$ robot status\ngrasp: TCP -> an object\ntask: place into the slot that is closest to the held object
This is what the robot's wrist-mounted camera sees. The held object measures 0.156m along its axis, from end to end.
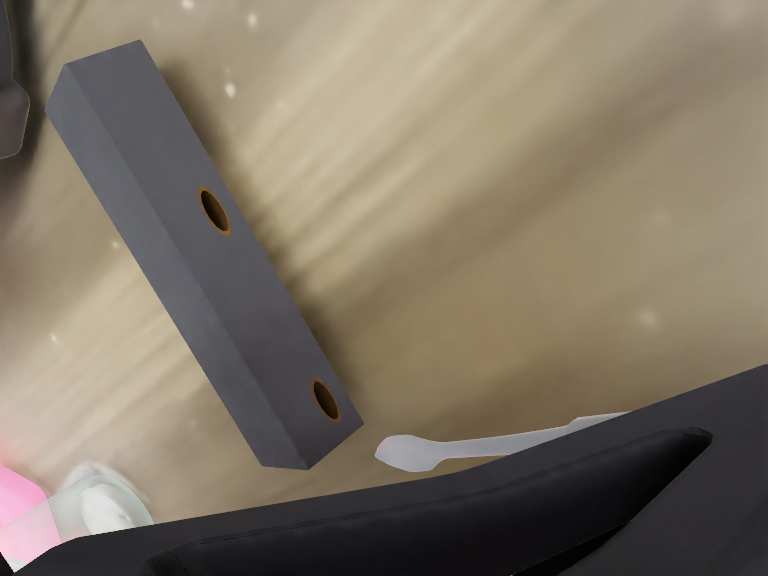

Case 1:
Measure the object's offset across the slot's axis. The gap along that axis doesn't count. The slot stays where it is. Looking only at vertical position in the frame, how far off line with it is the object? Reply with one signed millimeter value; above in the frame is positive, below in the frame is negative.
-11.0 mm
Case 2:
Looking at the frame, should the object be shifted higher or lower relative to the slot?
Higher
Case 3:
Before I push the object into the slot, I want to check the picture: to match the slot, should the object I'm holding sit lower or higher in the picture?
higher
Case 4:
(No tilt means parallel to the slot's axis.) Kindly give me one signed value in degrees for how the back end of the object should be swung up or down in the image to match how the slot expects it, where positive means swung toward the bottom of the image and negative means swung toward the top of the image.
+4.0°
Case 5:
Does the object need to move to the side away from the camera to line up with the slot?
Yes
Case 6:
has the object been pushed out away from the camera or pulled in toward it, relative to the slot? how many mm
pulled in toward the camera, 2.2 mm
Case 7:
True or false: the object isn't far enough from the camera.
True
